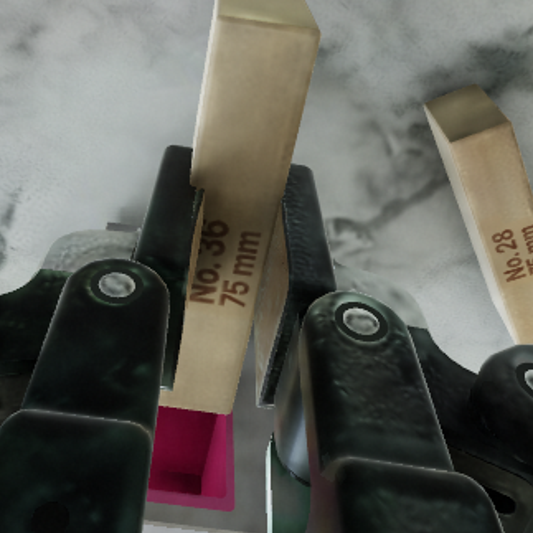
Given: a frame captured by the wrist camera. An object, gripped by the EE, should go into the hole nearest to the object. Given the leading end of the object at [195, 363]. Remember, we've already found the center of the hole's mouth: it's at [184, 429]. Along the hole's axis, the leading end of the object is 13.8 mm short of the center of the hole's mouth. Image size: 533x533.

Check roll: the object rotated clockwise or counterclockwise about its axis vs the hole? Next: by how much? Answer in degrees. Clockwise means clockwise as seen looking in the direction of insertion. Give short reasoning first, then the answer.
Across its leading end, its midline runs from [160, 358] to [230, 368]
Matched to the hole, that would run from [160, 358] to [230, 367]
So it's rolled about 1° clockwise
So: clockwise, 1°

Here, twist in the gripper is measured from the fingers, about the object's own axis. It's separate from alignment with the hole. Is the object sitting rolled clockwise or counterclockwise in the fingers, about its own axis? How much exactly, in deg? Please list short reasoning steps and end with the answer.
Across its leading end, its midline runs from [160, 358] to [230, 368]
Square in the fingers, that would run from [160, 357] to [230, 368]
So it's rolled about 1° counterclockwise
So: counterclockwise, 1°

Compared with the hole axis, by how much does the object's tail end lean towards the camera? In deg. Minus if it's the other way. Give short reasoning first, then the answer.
Leading end at [195, 363]
50 mm back along its center line: [237, 147]
If it were straight, that would be at [241, 151]
The difference has a component of 3.4 px farther from the camera
At about 2.68 px/mm, that's 3.4 / 2.68 = 1.3 mm
Its tail end leans asin(1.3 / 50) = 1° that way, so its leading end points closer to the camera
So: -1

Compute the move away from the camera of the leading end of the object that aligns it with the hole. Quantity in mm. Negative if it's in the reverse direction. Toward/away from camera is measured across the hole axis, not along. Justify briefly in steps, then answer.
Leading end at [195, 363], hole at [184, 429]
Gap along the axis ≈ 13.8 mm
Pushed straight in, it lands at [185, 408]
Its miss has a component of 20.7 px farther from the camera
Scale that way ≈ 3.94 px/mm
Offset = 20.7 / 3.94 = 5.3 mm
So: -5.3

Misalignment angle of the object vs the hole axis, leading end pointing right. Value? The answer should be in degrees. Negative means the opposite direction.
1

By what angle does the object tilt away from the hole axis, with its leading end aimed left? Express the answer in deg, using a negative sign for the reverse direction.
-1

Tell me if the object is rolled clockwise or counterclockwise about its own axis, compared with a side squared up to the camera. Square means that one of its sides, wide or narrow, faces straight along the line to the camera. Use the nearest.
counterclockwise

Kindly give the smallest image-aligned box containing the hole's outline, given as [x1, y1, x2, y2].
[134, 371, 226, 498]

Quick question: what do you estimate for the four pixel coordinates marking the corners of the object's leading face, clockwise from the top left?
[165, 317], [230, 326], [231, 417], [154, 407]

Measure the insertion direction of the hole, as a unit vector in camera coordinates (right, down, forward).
[-0.15, 0.87, 0.48]

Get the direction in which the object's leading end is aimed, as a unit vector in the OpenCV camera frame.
[-0.14, 0.88, 0.45]
